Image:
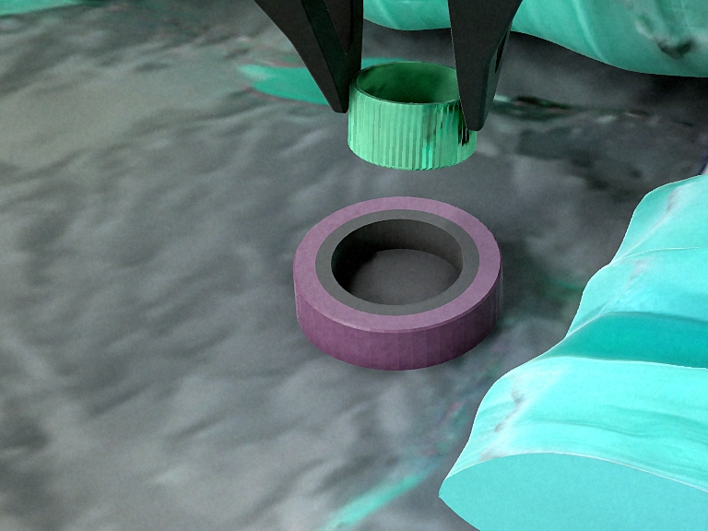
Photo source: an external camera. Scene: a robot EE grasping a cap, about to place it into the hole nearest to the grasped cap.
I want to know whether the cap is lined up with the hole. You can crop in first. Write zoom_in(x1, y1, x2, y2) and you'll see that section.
zoom_in(240, 60, 570, 390)
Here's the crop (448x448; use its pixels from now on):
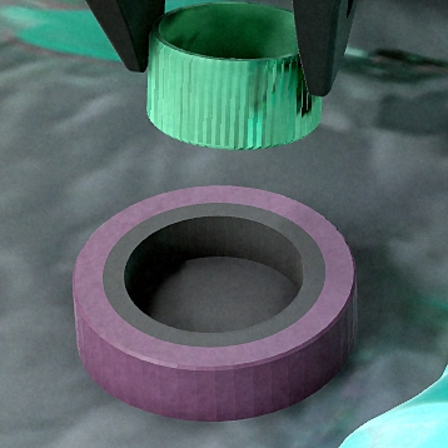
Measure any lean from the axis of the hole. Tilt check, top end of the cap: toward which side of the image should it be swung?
Left
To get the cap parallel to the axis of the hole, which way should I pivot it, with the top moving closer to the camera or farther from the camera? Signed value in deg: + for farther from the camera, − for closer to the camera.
-16
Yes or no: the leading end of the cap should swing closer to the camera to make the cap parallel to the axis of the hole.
No
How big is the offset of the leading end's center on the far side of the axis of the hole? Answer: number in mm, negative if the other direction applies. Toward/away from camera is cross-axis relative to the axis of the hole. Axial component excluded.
-1.2
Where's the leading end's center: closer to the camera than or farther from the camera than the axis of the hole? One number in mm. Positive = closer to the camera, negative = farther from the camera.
1.2
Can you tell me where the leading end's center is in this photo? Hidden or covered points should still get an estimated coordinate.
(233, 118)
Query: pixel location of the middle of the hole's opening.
(214, 273)
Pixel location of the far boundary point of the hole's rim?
(211, 216)
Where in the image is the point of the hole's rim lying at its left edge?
(123, 277)
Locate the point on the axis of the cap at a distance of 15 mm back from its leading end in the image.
(236, 41)
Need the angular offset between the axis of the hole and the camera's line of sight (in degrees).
50°
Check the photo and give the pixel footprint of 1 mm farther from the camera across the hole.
3.4
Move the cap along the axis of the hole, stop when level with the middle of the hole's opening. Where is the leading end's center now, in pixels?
(240, 276)
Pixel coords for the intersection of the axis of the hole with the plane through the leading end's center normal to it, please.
(206, 115)
